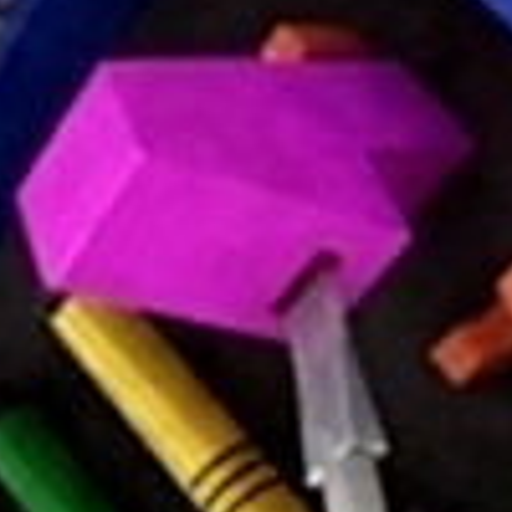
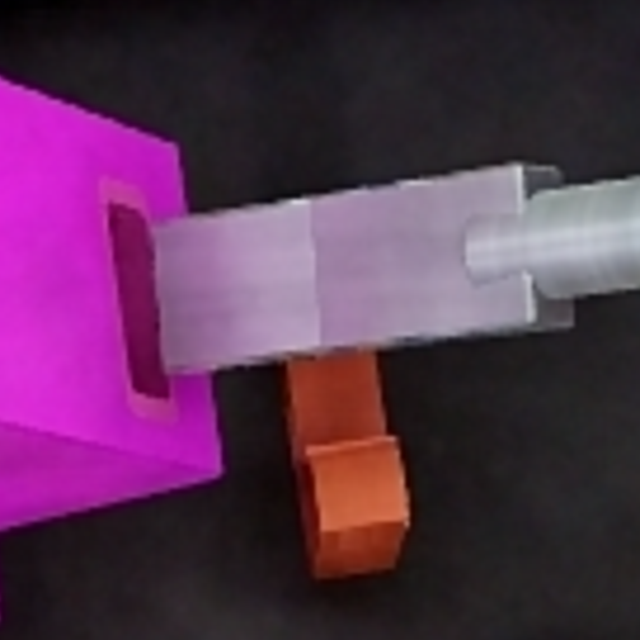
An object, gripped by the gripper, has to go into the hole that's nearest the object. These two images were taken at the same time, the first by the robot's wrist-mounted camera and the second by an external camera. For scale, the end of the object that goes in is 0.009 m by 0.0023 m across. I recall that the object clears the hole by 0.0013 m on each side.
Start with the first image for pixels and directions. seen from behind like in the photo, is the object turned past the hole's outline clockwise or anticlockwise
anticlockwise

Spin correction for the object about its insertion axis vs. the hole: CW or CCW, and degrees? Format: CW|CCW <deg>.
CW 5.3

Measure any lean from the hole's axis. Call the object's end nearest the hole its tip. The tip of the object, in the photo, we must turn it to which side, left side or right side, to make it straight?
left

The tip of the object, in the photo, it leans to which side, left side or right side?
right

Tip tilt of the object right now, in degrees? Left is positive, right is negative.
-9.6°
